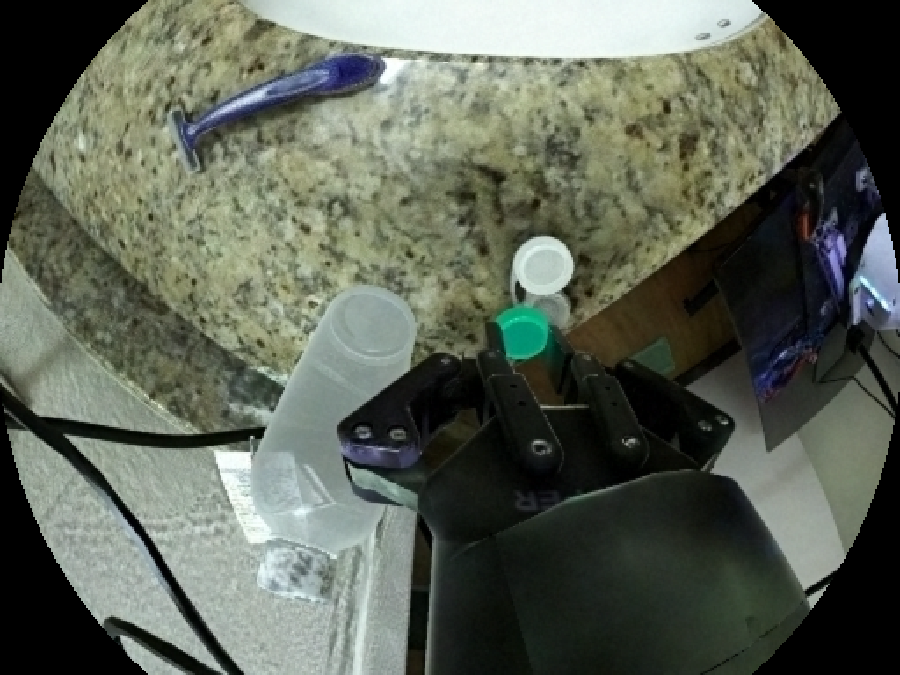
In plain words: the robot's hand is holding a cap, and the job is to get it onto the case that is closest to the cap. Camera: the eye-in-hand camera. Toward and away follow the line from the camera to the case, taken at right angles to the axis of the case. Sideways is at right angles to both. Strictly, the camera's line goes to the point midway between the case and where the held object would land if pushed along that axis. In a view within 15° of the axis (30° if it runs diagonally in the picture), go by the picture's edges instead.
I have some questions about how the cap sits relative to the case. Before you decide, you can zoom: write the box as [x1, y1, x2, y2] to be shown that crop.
[400, 220, 590, 410]
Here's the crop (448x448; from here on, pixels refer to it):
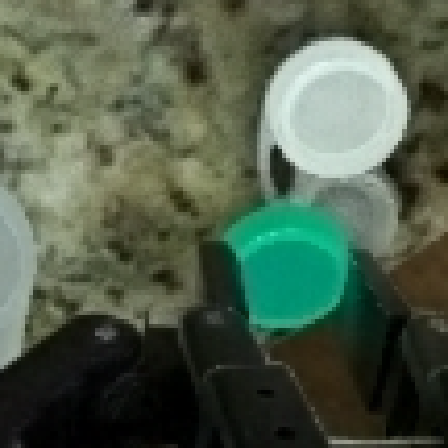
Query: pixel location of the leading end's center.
[282, 258]
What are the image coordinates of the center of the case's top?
[345, 228]
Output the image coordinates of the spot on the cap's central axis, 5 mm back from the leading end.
[285, 272]
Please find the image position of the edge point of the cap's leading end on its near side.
[264, 207]
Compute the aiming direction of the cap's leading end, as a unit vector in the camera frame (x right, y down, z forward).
[0.04, -0.66, 0.75]
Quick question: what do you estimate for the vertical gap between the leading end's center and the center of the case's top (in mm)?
9.2 mm
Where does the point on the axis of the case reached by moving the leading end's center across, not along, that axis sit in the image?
[353, 252]
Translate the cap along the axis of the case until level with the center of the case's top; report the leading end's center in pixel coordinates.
[276, 234]
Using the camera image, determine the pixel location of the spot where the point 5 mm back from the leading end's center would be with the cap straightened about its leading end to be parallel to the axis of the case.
[285, 271]
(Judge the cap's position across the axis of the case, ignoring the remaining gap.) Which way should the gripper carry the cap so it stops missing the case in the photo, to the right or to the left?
It should carry it to the right.
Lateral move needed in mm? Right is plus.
16.5 mm
